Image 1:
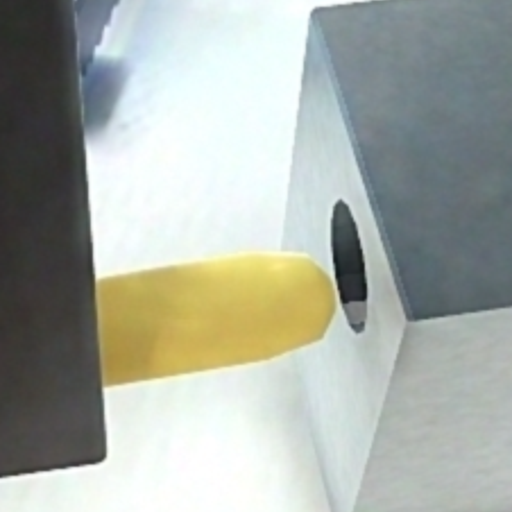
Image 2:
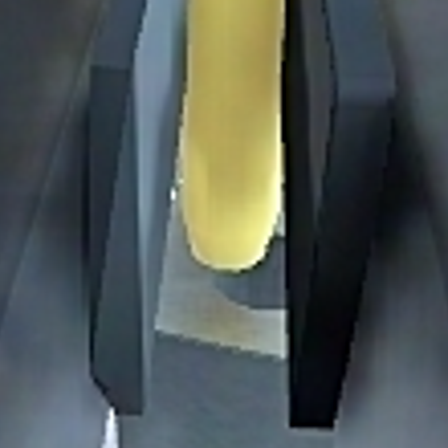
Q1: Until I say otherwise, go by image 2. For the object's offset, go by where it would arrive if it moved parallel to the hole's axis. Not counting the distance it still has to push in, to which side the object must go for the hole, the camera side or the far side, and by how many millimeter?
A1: To the far side, 1.8 mm.
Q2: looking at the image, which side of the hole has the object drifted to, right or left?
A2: left
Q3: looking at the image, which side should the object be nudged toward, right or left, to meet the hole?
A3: right
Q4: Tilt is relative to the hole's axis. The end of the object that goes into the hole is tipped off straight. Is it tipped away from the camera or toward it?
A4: toward
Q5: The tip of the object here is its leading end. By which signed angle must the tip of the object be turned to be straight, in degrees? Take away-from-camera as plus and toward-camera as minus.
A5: +2°
